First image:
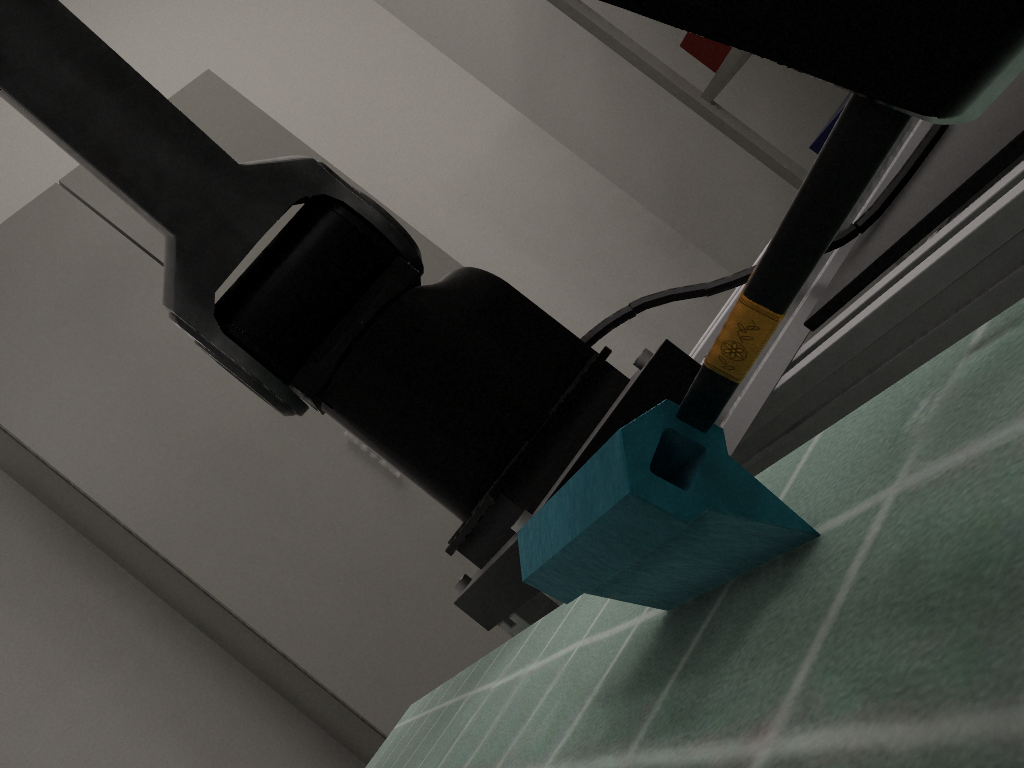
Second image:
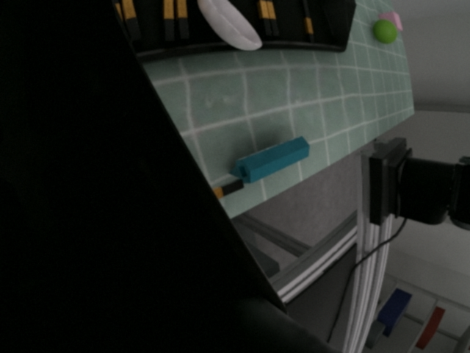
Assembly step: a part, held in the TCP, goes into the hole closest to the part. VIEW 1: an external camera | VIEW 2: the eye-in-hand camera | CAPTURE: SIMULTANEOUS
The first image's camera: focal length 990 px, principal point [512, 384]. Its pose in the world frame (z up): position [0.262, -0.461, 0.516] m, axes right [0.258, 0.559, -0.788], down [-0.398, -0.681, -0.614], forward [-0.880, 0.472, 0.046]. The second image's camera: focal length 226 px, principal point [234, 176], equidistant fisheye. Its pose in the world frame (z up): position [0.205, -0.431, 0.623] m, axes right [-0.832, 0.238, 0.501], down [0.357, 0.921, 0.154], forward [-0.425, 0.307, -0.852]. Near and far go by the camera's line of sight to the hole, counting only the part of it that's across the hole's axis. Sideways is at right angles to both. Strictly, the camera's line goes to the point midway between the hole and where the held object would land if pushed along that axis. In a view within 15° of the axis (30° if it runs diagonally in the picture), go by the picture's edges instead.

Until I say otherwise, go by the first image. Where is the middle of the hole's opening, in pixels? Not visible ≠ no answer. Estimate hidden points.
[678, 459]
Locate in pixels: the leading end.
[698, 410]
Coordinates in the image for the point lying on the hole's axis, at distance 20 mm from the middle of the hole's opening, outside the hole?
[740, 408]
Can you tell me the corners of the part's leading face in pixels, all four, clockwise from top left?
[691, 385], [724, 403], [706, 437], [672, 418]
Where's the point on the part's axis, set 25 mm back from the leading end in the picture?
[746, 330]
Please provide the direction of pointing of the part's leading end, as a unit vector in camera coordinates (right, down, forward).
[-0.07, 0.42, 0.90]
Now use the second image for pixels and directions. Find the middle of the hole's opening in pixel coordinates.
[243, 171]
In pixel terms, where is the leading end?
[241, 183]
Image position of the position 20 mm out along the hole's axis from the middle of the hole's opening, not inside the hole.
[217, 182]
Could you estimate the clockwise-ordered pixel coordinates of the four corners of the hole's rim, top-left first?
[238, 166], [243, 165], [247, 177], [242, 177]
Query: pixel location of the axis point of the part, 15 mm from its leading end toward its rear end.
[223, 190]
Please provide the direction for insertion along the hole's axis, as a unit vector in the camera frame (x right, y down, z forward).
[0.83, -0.36, 0.43]
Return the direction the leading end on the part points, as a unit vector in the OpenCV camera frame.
[0.76, -0.28, 0.59]
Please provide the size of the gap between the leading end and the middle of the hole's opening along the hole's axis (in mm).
4.4
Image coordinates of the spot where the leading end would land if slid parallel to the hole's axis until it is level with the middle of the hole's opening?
[246, 180]
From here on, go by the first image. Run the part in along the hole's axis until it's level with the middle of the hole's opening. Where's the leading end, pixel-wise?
[686, 421]
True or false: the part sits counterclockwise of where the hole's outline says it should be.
False.
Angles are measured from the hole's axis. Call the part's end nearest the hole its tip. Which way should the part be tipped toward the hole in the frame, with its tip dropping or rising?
rising
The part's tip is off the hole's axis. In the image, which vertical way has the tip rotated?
Down
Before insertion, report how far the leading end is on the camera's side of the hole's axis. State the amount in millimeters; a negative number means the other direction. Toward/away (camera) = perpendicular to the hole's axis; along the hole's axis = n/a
-5.4
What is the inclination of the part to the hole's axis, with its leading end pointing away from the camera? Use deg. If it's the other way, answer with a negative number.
+7.8
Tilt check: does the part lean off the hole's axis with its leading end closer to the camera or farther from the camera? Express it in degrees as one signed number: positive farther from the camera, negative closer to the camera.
+7.8
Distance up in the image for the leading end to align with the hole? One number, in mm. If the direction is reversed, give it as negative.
-3.5
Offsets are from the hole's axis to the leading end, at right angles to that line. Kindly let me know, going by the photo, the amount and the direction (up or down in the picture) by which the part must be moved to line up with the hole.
Down, 3.5 mm
